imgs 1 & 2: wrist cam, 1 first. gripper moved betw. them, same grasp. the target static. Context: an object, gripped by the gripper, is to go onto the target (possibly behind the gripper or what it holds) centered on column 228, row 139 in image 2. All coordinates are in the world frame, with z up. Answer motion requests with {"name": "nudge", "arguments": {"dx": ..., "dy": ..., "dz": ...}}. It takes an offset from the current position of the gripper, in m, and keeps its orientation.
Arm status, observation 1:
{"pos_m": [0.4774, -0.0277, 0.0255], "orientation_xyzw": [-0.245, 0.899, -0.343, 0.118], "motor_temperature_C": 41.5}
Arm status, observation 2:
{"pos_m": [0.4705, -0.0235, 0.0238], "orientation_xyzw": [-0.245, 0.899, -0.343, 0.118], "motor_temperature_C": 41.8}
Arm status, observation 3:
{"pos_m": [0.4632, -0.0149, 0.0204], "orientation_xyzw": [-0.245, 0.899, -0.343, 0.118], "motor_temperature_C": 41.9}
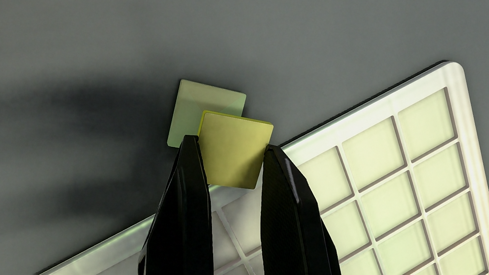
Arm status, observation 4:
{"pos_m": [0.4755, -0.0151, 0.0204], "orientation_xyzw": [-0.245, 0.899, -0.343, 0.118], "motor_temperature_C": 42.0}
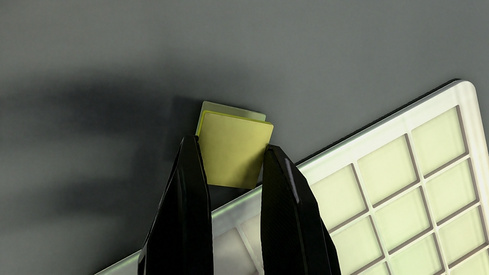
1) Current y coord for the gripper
-0.0151 m

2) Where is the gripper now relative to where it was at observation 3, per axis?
[0.0123, -0.0002, 0.0000]
